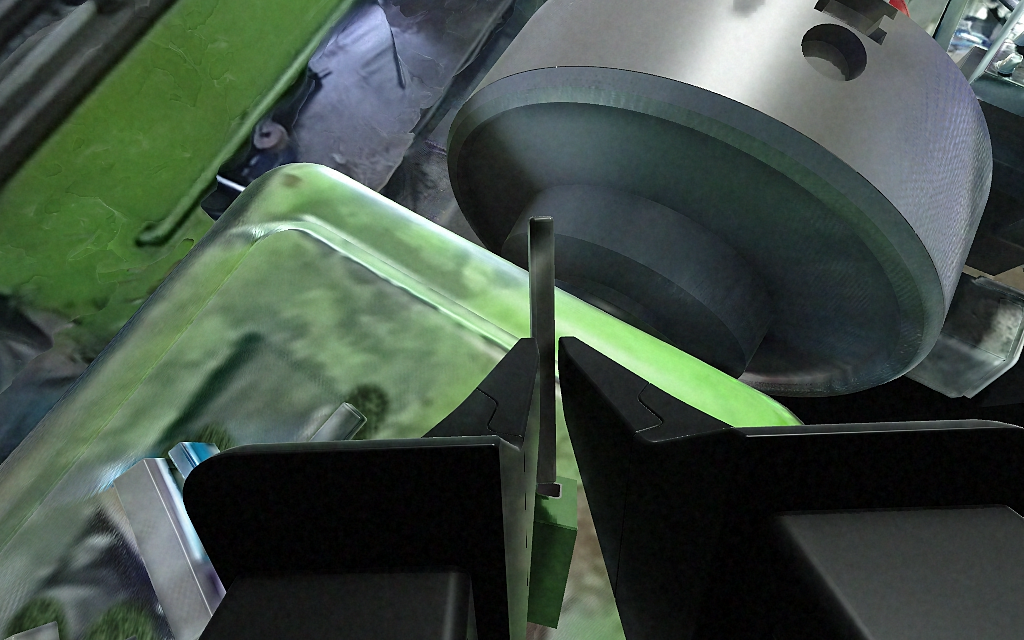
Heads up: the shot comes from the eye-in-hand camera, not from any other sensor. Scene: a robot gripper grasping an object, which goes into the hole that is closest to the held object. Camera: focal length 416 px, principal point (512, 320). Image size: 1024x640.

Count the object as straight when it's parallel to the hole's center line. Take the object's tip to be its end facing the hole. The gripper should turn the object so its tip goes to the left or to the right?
So the tip goes to the left.

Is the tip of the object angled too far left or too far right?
Too far right

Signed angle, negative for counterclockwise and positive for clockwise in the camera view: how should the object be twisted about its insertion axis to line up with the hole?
12°

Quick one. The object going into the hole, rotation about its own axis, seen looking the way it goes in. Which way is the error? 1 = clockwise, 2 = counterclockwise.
2

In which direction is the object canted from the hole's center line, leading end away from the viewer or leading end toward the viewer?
Away

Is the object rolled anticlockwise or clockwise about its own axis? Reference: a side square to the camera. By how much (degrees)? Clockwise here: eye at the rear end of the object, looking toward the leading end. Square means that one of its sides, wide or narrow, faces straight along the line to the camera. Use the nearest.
7 deg anticlockwise

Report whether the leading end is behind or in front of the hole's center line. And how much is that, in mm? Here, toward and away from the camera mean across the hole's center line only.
4 mm in front

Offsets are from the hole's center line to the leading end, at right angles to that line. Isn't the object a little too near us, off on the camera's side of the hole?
Yes

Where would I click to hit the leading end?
(545, 478)

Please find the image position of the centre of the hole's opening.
(548, 488)

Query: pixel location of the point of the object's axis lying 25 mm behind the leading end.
(543, 398)

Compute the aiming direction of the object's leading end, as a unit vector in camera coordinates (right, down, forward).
[0.03, 0.97, 0.24]

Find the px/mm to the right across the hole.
3.4

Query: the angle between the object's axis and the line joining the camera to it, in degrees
55

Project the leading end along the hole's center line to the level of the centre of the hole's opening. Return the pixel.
(542, 495)

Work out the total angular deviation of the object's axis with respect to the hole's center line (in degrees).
10
